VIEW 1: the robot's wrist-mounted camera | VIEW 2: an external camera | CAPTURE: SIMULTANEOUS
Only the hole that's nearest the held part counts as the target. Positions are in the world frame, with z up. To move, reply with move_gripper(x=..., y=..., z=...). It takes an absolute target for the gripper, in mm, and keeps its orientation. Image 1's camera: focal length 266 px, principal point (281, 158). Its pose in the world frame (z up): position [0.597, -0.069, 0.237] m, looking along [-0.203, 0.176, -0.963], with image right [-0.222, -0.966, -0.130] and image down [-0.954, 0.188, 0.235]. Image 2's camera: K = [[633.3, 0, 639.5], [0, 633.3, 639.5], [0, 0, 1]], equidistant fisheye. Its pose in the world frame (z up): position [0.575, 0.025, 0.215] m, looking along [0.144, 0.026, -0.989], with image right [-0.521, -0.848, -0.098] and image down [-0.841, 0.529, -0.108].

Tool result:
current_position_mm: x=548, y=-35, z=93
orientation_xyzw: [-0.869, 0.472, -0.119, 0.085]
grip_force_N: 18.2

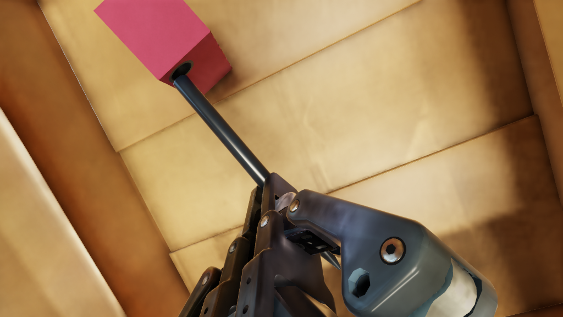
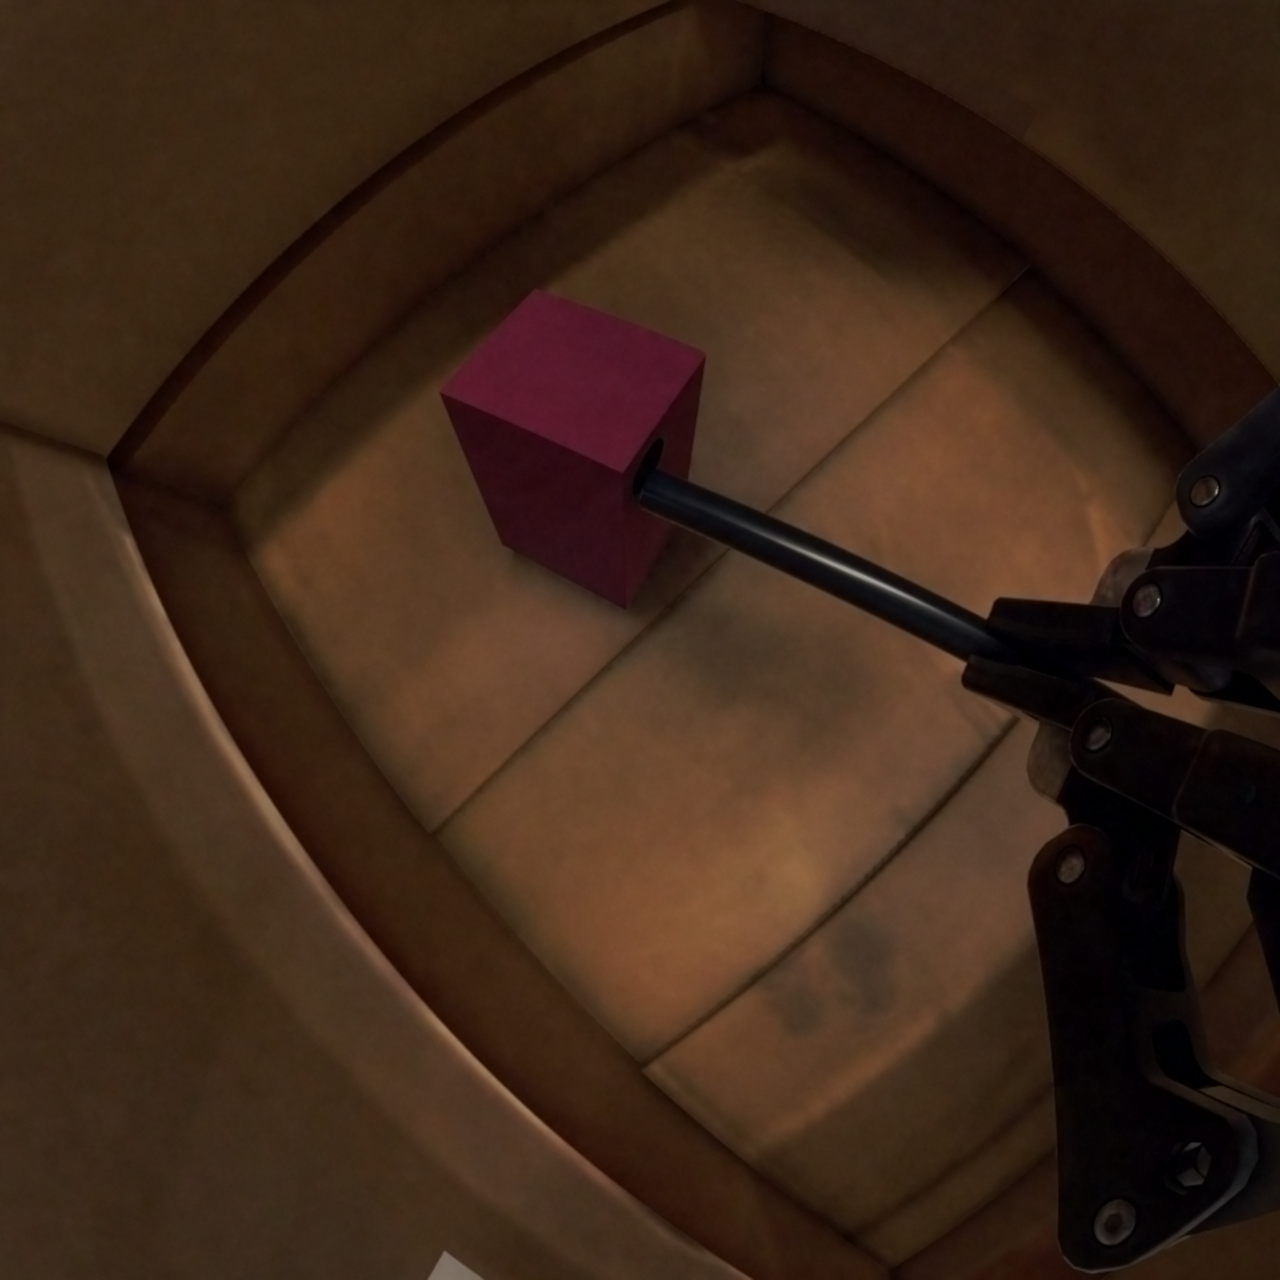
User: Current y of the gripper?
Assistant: -35 mm

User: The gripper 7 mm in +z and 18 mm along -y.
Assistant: move_gripper(x=548, y=-53, z=100)

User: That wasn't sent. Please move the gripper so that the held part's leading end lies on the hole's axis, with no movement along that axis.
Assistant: move_gripper(x=550, y=-39, z=93)
